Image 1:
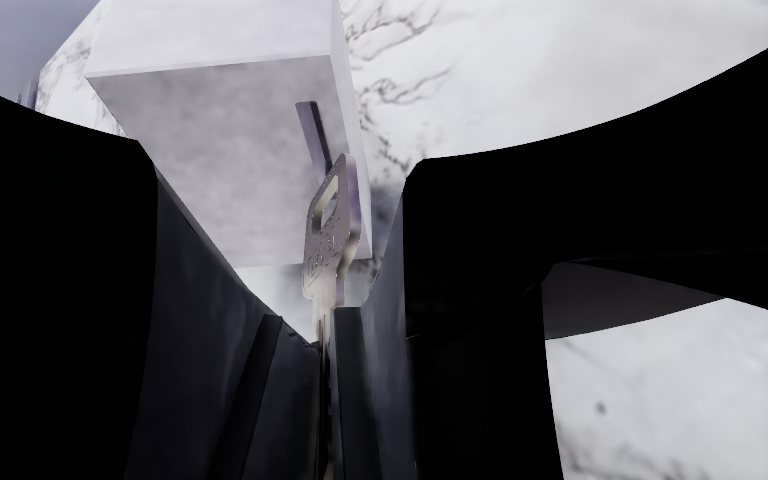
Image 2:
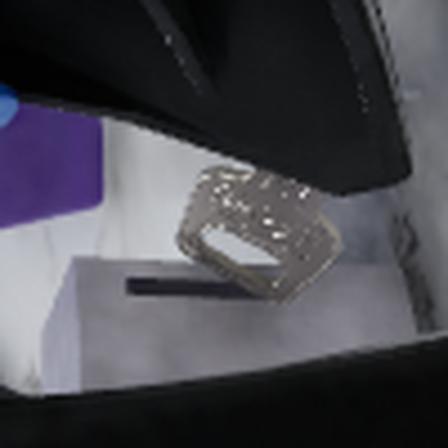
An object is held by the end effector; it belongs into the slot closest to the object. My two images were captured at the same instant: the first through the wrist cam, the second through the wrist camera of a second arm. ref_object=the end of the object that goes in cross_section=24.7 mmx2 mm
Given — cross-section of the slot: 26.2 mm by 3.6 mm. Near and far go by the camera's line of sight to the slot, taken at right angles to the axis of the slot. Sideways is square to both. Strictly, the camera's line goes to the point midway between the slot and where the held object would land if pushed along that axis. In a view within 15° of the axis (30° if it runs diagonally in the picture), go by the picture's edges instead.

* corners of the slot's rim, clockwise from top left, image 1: (294, 102), (316, 100), (341, 198), (324, 200)
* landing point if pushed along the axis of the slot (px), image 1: (329, 169)
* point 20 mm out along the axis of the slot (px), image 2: (241, 212)
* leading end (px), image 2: (228, 275)
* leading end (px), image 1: (329, 179)
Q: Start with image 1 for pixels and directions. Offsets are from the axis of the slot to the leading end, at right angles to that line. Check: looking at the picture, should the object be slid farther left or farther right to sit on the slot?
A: Farther left
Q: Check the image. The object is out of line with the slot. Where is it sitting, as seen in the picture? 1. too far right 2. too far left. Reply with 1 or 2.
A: 1
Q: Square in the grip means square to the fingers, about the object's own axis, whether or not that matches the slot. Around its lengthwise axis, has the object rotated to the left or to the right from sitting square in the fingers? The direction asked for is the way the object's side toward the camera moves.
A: right
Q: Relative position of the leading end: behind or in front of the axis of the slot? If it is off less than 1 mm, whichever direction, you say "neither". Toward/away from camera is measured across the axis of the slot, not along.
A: behind
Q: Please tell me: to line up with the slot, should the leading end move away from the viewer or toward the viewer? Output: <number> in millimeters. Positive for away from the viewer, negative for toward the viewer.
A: -3.5
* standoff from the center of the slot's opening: 2.5 mm
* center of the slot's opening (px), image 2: (202, 288)
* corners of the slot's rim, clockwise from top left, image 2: (125, 276), (275, 282), (278, 300), (127, 294)
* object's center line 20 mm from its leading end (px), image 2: (279, 199)
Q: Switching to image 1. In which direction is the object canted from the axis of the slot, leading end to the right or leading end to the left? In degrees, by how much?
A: left, 1 degree
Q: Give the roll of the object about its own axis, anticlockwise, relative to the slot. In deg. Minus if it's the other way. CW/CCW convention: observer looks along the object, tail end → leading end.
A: -29
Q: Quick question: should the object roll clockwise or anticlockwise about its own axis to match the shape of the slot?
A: anticlockwise
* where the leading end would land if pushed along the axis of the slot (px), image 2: (223, 284)
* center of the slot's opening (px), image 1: (320, 156)
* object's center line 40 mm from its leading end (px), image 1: (326, 402)
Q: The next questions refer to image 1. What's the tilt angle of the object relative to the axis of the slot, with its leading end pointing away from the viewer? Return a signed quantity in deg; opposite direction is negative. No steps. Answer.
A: -6
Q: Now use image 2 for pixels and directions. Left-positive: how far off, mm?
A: -2.8 mm
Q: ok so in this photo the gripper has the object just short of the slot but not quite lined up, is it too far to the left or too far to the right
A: too far to the right
